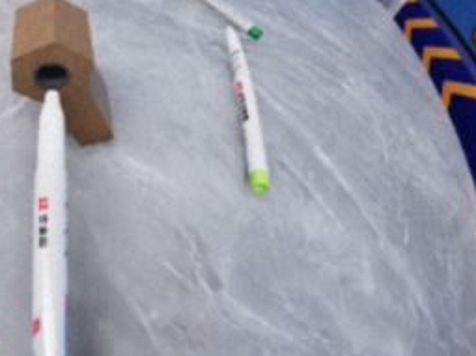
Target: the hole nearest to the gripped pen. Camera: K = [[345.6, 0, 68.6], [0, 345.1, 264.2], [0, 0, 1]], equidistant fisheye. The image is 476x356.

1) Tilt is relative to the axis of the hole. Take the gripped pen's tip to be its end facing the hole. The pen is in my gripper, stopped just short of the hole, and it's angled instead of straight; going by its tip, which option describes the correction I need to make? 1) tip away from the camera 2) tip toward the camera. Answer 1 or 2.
1
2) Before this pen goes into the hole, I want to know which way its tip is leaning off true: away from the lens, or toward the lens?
Toward the lens
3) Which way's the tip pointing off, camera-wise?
Toward the camera.
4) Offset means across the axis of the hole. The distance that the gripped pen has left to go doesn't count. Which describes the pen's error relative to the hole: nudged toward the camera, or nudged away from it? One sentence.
It's nudged away from the camera.
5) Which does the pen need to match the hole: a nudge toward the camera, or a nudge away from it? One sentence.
It needs a nudge toward the camera.
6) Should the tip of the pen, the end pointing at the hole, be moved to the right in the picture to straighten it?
No
